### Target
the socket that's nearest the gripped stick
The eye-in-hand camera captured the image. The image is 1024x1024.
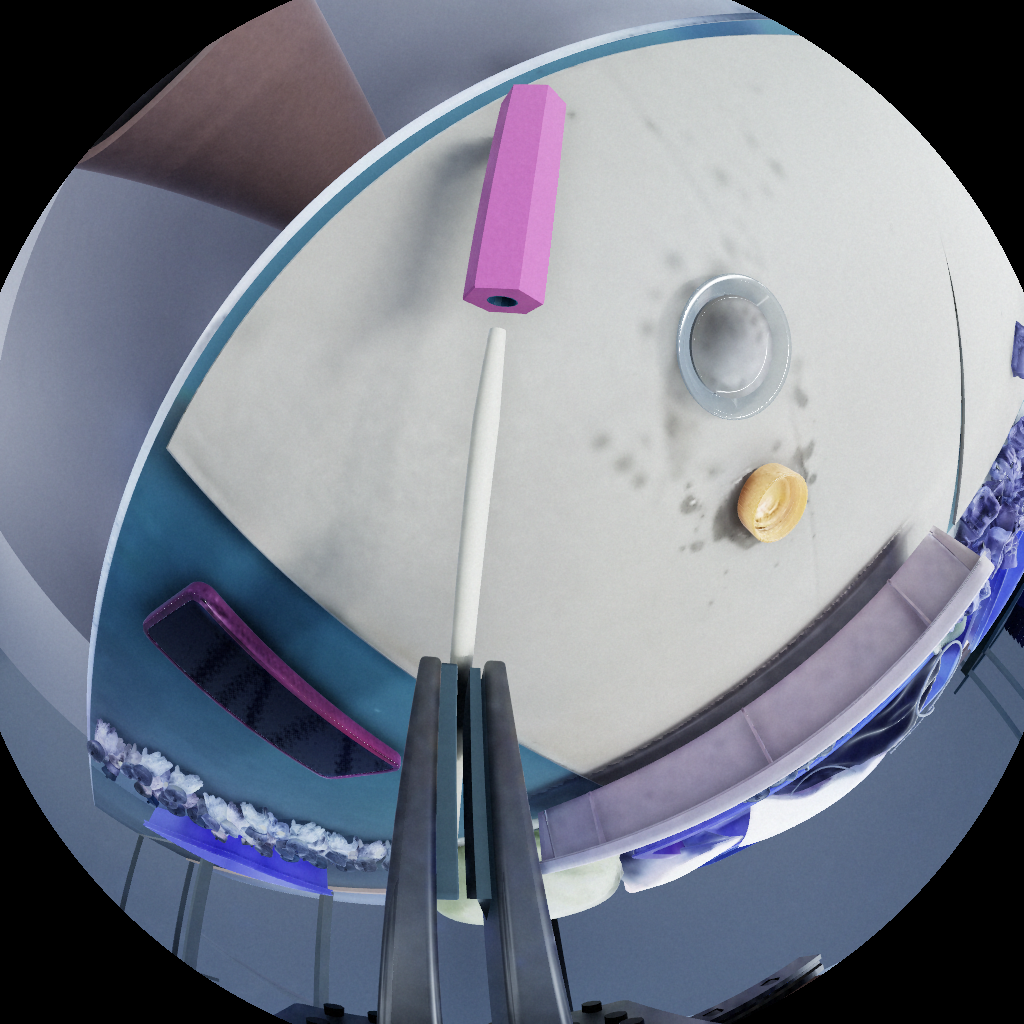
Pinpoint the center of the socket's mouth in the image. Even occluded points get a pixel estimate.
x=502, y=301
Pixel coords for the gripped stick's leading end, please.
x=497, y=328
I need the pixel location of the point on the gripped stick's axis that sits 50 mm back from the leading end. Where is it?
x=467, y=586
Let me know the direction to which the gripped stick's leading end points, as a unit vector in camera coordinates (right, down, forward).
[0.12, -0.99, -0.10]
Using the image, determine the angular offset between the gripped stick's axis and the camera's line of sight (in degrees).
69°
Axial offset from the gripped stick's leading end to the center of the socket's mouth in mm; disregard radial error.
6 mm
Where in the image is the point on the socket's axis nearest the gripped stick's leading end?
x=498, y=328
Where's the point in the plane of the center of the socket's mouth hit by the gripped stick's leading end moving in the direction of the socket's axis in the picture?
x=501, y=302
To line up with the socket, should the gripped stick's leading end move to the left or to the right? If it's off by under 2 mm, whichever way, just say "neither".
neither
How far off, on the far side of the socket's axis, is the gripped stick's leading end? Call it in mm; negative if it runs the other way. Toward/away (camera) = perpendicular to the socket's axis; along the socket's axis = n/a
0
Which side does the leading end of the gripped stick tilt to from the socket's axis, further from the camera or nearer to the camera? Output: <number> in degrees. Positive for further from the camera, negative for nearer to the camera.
5
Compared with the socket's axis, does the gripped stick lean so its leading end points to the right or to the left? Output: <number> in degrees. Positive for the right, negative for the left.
0
